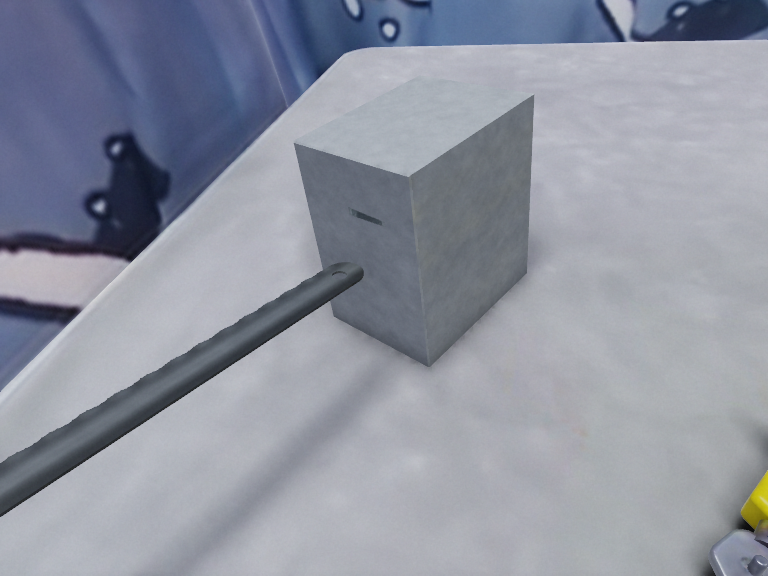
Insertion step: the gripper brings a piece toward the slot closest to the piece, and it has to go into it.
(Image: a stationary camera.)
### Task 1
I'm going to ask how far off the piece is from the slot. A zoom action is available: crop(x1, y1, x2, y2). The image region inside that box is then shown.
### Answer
crop(220, 140, 480, 400)
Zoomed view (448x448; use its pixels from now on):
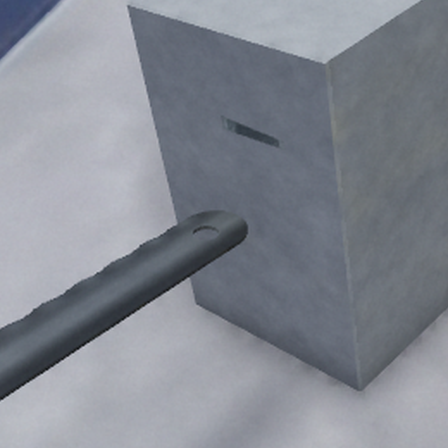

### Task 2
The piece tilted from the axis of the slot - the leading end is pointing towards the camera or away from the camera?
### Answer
Away

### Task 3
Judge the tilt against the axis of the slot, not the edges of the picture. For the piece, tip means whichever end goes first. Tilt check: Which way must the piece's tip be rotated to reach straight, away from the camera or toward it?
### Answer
The tip must be rotated 7° toward the camera.

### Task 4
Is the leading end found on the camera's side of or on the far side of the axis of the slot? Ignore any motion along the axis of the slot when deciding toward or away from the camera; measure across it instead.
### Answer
Camera's side

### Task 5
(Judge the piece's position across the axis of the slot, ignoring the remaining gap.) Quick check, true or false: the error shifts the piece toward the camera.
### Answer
True

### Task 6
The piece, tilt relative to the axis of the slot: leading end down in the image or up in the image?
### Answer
Down

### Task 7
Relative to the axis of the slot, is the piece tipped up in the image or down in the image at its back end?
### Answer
Up

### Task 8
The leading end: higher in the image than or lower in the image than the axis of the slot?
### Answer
Lower

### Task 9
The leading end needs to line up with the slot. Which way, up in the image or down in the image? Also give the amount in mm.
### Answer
8.9 mm up
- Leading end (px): (236, 216)
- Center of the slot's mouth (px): (252, 135)
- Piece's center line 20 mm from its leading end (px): (142, 274)
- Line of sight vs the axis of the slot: 55°
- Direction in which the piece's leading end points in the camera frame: [0.63, -0.44, 0.65]
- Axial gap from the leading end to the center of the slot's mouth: 13.8 mm
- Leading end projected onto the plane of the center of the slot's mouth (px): (294, 172)
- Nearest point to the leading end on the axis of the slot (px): (192, 175)
